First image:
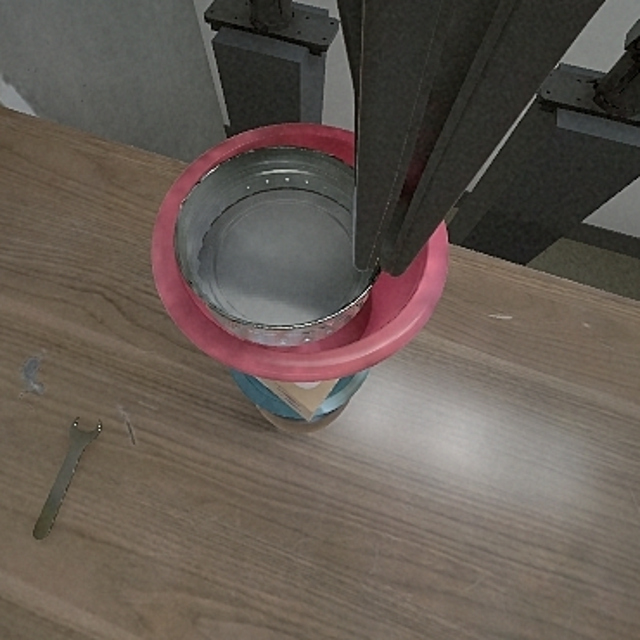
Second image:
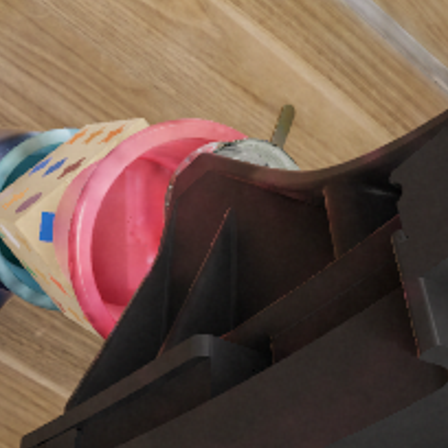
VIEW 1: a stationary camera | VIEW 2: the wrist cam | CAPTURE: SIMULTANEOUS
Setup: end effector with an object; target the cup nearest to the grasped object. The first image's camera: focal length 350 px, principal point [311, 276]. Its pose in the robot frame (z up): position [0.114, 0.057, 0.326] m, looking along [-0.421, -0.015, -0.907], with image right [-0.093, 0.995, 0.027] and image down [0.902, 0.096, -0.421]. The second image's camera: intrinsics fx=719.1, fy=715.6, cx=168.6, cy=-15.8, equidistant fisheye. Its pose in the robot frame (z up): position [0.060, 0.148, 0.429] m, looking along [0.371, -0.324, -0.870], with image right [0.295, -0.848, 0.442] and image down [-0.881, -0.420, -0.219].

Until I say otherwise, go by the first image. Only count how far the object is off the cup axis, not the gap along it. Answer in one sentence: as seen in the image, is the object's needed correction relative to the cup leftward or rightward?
Its needed correction is rightward.

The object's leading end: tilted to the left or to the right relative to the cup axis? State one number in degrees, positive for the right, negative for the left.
0

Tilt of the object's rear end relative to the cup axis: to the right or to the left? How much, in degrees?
0°

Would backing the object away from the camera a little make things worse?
No
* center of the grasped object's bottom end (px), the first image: [286, 262]
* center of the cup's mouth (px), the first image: [302, 226]
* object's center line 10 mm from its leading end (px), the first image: [284, 237]
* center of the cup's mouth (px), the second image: [195, 246]
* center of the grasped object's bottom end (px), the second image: [222, 208]
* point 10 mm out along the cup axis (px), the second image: [214, 250]
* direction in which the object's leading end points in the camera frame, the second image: [-0.45, 0.22, 0.87]
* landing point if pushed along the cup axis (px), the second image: [214, 207]
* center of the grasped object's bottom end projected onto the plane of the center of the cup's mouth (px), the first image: [287, 270]

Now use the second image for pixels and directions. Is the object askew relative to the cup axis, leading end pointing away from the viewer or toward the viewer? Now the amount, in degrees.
0°

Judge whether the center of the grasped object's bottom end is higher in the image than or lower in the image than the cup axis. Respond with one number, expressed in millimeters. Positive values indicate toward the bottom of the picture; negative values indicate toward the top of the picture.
-11.5

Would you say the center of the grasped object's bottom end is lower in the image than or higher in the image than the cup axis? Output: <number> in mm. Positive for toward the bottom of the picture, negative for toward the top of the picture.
-11.5

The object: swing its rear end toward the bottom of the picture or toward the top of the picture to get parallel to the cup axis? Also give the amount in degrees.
0°
